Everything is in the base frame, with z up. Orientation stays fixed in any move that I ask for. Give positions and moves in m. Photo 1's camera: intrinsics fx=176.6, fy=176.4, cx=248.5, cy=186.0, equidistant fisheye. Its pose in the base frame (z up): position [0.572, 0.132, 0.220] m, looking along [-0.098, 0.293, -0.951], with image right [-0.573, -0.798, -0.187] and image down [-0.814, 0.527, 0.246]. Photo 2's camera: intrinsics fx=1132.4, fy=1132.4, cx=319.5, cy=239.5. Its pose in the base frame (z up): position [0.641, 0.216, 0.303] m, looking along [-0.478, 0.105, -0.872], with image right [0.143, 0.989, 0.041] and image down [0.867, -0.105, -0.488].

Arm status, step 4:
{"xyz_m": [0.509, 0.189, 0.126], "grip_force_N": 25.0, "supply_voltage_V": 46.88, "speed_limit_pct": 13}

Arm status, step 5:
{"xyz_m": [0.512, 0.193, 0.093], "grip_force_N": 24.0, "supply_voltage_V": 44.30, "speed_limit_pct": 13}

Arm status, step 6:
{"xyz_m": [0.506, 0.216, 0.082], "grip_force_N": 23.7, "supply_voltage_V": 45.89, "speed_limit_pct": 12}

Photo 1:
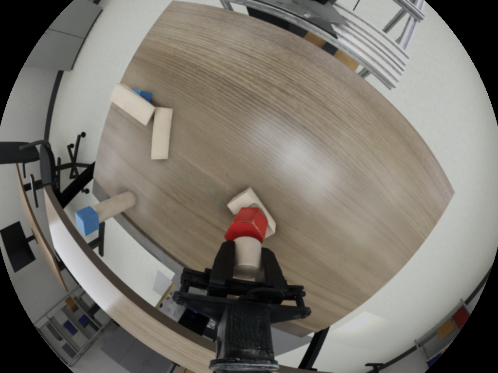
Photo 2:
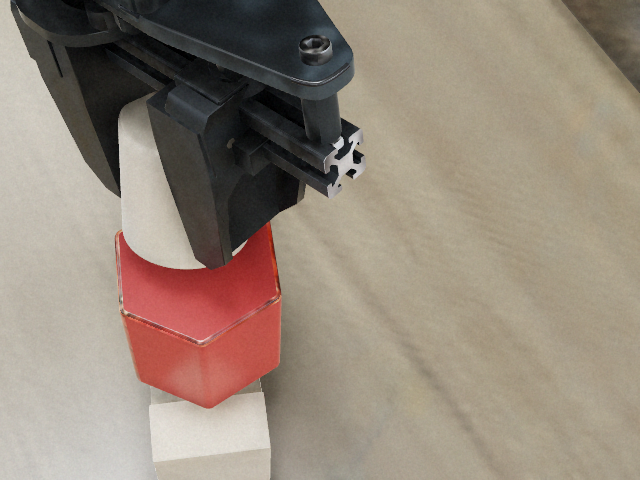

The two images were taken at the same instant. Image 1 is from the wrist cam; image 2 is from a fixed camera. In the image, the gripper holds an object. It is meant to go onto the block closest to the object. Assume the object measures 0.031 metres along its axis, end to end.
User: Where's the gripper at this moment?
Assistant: [0.506, 0.216, 0.082]
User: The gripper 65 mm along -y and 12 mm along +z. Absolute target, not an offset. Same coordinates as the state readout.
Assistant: [0.506, 0.151, 0.094]
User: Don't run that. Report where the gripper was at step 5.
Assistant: [0.512, 0.193, 0.093]
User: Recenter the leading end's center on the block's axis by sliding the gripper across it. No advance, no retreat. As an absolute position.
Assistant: [0.511, 0.218, 0.082]
